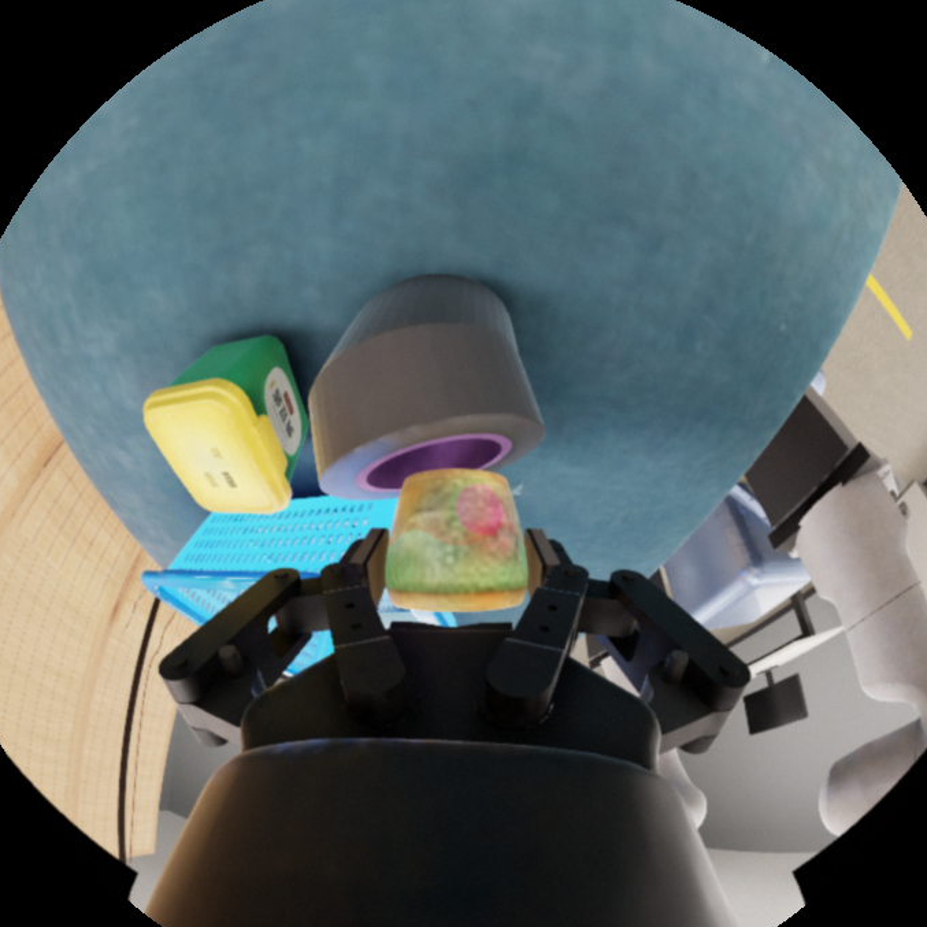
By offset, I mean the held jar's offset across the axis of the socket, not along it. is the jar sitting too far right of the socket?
yes
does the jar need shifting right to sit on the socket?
no
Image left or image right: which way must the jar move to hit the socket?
Image left
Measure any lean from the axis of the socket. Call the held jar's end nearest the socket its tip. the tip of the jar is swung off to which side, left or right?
right
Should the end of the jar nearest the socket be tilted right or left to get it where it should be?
left
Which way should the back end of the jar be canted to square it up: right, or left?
It should be canted right.
